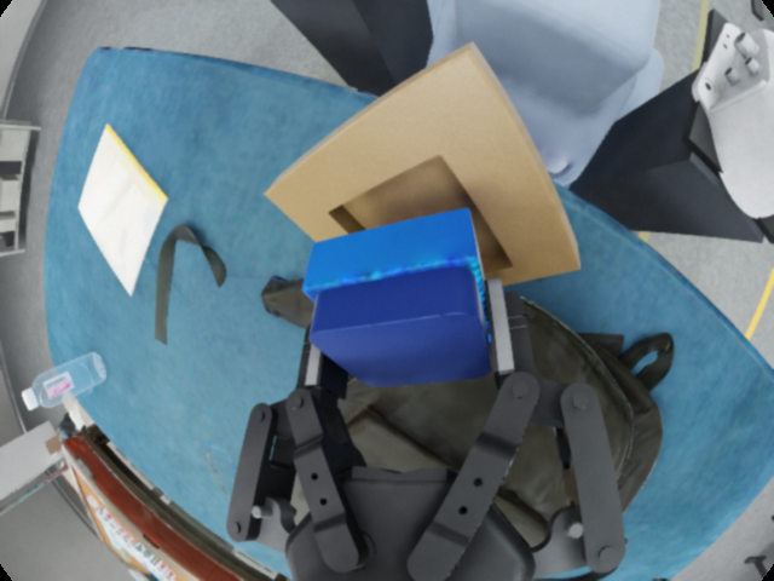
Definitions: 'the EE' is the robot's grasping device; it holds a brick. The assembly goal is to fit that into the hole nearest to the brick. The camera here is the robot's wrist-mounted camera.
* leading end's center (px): (410, 273)
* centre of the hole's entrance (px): (420, 237)
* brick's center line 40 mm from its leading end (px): (408, 357)
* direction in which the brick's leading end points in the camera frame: [0.05, -0.83, 0.56]
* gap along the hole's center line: 22 mm
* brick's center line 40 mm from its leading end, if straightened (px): (383, 353)
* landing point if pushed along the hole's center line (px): (421, 238)
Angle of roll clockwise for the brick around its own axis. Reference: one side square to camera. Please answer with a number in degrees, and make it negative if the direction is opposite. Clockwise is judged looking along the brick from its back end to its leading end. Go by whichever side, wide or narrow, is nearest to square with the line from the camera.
-17.6
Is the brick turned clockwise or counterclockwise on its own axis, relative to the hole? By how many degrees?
clockwise, 19.4°
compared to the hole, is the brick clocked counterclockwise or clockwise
clockwise
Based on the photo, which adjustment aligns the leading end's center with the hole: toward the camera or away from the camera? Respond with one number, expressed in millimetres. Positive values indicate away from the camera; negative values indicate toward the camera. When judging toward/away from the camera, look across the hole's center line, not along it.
0
